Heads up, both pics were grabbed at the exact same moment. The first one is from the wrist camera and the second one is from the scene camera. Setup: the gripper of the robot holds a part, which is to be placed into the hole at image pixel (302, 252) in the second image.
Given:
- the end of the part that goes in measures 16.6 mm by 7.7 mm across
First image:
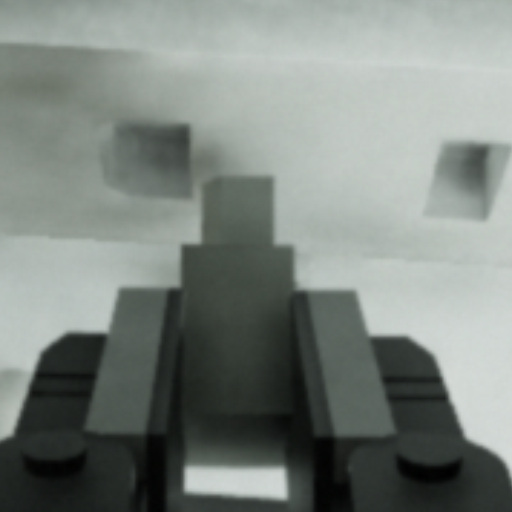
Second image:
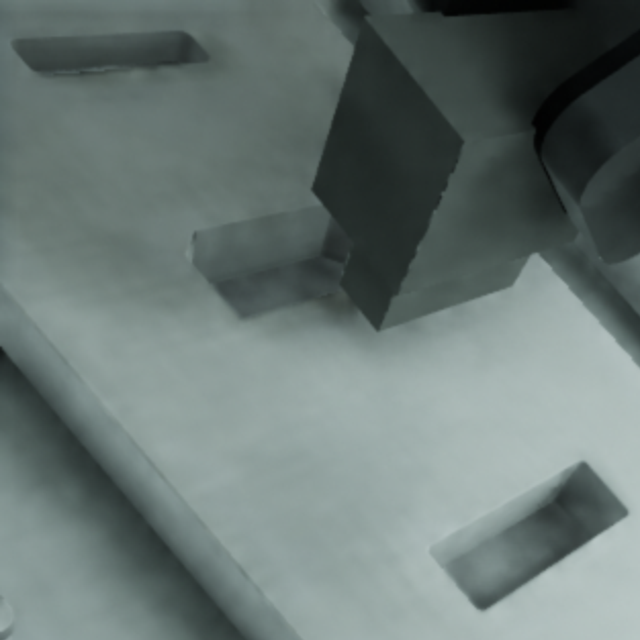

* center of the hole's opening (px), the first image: (146, 162)
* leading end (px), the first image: (237, 207)
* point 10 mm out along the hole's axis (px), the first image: (137, 240)
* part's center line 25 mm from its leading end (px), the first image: (236, 426)
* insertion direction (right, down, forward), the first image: [0.08, -0.89, 0.45]
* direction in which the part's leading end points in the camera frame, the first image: [0.02, -0.90, 0.44]
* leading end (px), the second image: (425, 277)
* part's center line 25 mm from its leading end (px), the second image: (517, 82)
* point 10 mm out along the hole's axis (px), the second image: (321, 179)
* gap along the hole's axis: 7.0 mm
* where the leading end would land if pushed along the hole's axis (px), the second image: (407, 322)
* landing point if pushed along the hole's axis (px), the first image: (242, 152)

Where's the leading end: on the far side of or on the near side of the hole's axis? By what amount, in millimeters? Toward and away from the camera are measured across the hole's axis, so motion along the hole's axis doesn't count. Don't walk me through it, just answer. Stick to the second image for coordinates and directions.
near side, 4.4 mm

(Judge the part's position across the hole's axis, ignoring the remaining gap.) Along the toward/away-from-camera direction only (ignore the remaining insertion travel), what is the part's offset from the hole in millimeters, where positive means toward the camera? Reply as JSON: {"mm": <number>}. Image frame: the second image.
{"mm": 4.4}

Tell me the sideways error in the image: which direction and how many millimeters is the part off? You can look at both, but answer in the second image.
Right, 11.1 mm

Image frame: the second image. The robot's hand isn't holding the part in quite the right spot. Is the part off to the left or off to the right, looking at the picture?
It's off to the right.

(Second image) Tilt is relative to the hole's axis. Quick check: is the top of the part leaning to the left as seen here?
No.

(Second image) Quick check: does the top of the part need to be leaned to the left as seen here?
Yes.

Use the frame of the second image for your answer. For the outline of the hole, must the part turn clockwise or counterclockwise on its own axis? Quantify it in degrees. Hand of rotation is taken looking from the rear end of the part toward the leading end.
0 degrees

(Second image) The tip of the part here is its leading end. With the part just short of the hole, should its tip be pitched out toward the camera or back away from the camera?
Out toward the camera
